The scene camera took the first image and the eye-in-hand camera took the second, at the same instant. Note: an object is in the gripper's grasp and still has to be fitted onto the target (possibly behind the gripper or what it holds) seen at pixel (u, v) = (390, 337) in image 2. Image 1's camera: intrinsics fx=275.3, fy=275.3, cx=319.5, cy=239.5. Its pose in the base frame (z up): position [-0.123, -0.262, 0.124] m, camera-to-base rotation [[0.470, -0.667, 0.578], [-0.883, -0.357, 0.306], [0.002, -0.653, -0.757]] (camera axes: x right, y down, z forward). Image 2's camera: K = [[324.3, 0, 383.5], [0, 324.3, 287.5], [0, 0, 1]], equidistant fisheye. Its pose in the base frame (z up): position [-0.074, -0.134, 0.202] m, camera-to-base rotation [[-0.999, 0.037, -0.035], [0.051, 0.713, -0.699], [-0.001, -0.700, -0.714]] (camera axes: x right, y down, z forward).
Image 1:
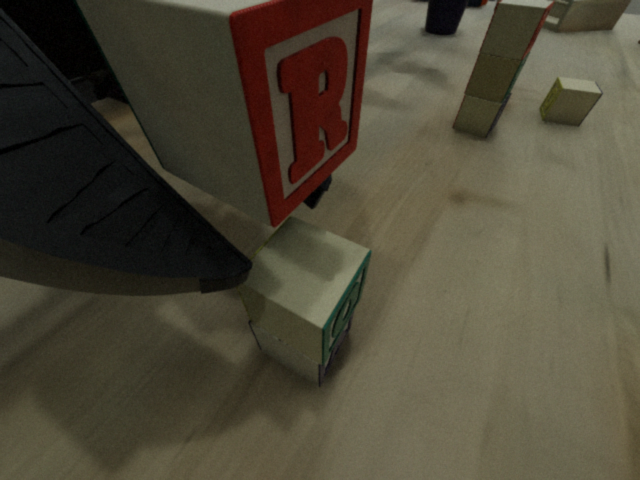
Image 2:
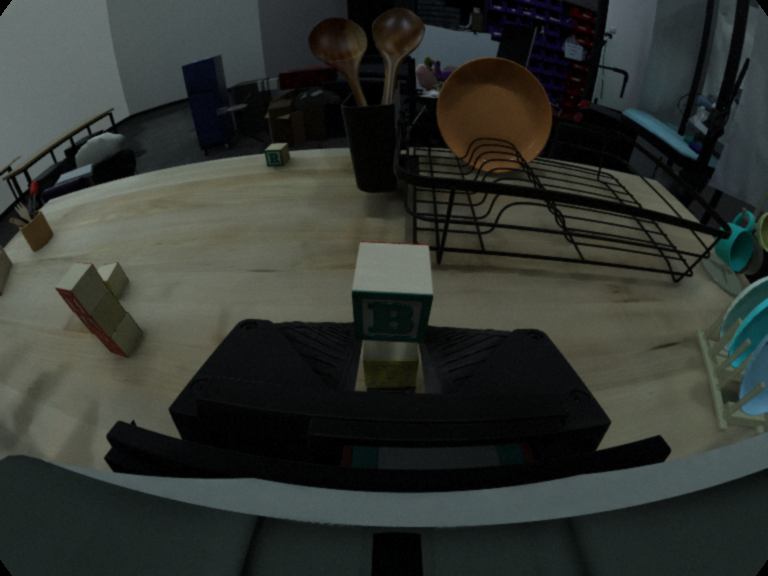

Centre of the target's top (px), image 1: (304, 263)
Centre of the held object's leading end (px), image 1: (263, 159)
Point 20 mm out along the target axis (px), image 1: (301, 212)
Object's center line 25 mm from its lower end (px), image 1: (236, 14)
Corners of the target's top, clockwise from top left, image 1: (290, 214), (373, 249), (324, 331), (230, 277)
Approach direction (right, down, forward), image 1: [0.00, 0.65, 0.76]
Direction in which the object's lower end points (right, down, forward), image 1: [0.00, 0.63, 0.77]
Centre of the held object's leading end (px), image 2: (390, 314)
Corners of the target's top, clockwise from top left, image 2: (364, 316), (415, 315), (419, 360), (362, 361)
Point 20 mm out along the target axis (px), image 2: (391, 314)
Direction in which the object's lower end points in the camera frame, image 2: [-0.02, 0.71, 0.71]
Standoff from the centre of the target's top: 31.0 mm
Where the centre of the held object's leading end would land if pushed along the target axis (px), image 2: (389, 352)
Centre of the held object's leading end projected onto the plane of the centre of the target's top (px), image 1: (279, 248)
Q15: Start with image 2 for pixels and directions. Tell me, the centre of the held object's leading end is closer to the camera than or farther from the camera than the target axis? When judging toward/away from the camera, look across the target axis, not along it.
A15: Closer
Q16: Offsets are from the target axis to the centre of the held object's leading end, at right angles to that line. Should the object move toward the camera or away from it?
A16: away
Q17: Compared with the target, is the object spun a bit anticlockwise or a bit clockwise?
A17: clockwise
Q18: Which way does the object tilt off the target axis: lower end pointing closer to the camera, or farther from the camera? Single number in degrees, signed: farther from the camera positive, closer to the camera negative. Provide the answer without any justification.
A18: -1
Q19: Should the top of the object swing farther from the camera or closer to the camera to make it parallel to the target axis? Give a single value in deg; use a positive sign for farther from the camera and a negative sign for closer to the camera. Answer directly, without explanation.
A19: -1
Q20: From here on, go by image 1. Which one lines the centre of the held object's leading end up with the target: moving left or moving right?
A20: Right
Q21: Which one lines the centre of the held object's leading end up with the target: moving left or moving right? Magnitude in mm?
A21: Right, 6.9 mm
